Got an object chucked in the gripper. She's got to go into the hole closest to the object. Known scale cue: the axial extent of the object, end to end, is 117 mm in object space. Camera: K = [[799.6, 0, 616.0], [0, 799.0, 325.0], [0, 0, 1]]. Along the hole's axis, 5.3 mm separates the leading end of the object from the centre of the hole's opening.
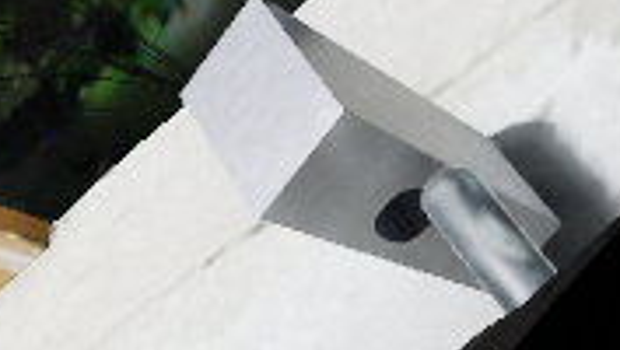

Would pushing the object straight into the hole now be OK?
Not yet. Swing the object's back end 14° towards the camera, pivoting on its leading end. Shift the object 7.0 mm left and 8.2 mm away from the camera. Then slide it straight in.
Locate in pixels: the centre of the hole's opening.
(407, 216)
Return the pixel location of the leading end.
(442, 180)
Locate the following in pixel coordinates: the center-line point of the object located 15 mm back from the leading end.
(505, 260)
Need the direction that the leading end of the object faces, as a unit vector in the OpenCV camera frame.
[-0.62, -0.76, 0.20]
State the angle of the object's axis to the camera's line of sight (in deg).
63°
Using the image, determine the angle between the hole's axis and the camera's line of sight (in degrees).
50°
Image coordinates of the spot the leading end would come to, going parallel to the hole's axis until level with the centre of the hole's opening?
(424, 157)
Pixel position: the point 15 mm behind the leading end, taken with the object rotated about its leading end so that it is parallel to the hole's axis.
(497, 251)
